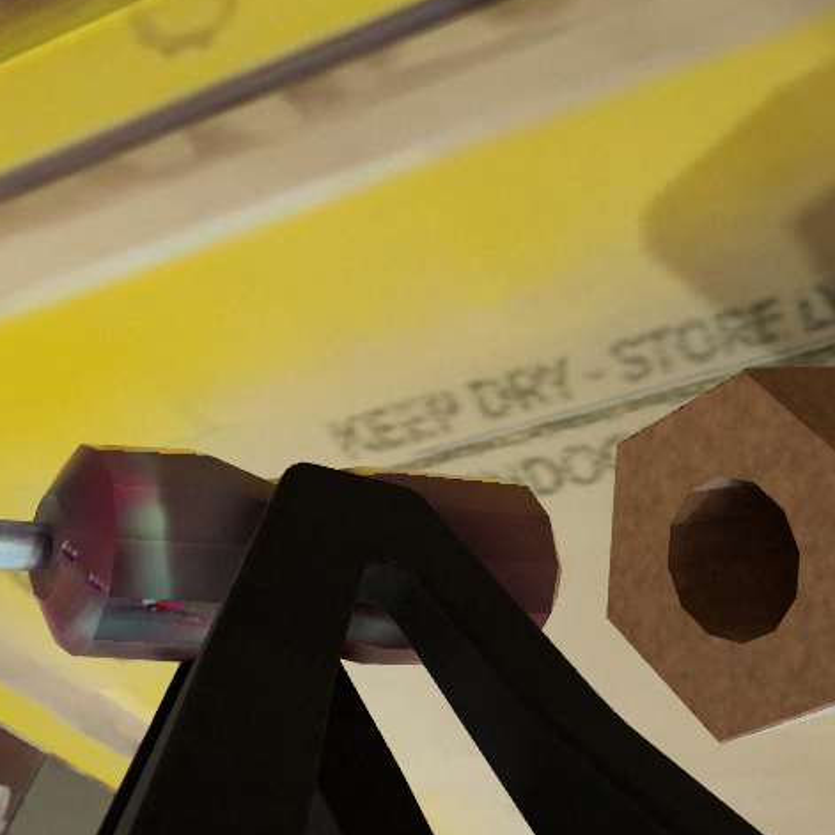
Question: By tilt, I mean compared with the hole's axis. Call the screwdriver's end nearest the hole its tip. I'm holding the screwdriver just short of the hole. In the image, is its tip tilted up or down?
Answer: Down

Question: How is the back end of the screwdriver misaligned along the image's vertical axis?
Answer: Tilted up

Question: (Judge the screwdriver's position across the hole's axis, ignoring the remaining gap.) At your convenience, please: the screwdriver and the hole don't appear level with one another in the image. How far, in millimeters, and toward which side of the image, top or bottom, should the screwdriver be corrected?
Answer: Toward the bottom, 2 mm

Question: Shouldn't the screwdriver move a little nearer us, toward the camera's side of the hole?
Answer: Yes

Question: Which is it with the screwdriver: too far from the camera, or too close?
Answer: Too far from the camera, 1 mm.

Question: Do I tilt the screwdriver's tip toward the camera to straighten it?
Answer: No.

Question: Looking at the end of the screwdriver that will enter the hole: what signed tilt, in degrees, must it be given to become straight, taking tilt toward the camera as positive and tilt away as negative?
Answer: -6°

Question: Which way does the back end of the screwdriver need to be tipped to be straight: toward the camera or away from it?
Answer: The back end needs to be tipped toward the camera.
